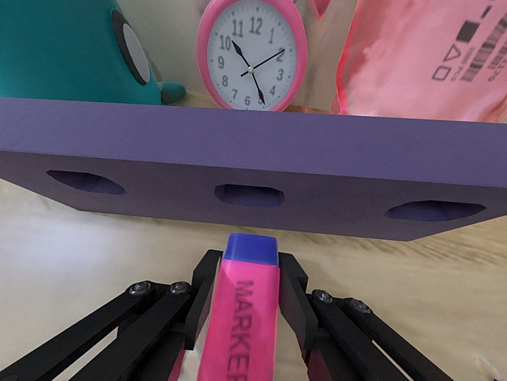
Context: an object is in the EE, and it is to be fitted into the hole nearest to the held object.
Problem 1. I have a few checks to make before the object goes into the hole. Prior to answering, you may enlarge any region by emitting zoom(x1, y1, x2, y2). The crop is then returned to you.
zoom(100, 91, 390, 381)
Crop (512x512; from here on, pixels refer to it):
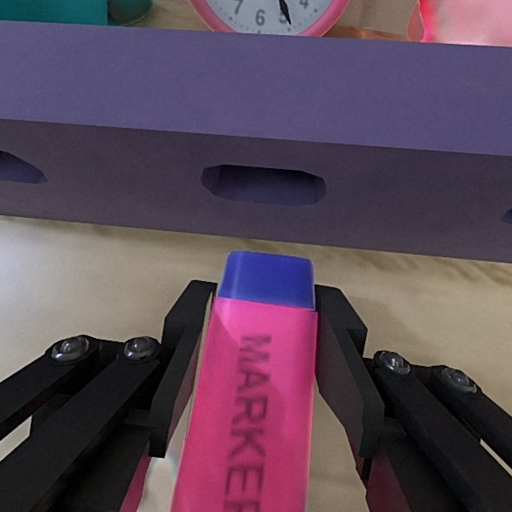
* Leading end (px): (270, 258)
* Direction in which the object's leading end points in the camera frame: [0.11, -0.88, 0.46]
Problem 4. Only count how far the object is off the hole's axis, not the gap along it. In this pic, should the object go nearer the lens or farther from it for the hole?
Nearer
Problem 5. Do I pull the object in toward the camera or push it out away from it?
Pull it in toward the camera, 18.8 mm.
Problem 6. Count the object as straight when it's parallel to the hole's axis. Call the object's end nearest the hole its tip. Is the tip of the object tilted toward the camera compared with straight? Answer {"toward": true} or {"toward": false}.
{"toward": true}
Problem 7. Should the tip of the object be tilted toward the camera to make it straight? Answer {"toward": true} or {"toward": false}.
{"toward": false}
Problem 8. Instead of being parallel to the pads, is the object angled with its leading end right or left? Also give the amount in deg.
0°
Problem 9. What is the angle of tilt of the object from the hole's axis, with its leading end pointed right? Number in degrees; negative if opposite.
1
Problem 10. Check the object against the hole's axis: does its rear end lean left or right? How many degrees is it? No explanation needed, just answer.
Left, 1°
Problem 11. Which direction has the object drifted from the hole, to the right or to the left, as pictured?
It has drifted to the right.
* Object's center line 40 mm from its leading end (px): (248, 461)
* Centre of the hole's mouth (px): (263, 187)
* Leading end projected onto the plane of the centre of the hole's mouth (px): (274, 219)
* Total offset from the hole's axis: 19.2 mm
